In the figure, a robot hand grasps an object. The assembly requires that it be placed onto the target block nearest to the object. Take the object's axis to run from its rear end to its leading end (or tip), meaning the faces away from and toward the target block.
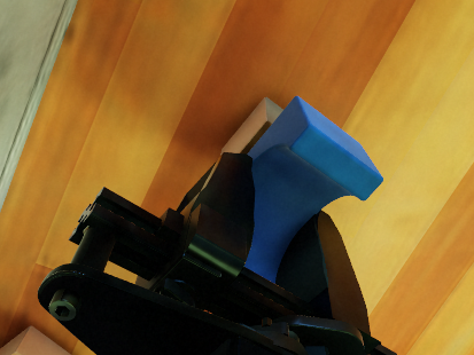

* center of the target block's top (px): (273, 174)
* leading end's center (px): (274, 184)
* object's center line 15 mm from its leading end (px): (279, 205)
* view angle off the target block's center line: 24.6 deg
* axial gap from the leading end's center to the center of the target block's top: 4.0 mm
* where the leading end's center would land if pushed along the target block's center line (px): (273, 179)
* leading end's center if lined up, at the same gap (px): (273, 179)
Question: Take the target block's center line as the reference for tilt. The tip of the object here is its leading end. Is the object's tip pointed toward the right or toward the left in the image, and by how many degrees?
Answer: Toward the left, 4.5°
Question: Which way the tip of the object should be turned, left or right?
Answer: It should be turned to the right.
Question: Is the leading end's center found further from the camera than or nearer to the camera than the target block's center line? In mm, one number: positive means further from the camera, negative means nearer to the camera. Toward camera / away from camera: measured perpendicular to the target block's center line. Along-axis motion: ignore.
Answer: 2.1
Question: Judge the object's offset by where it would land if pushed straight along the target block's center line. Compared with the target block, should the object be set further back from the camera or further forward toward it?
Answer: Further forward
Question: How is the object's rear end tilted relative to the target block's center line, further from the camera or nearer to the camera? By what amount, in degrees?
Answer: 1.5 deg further
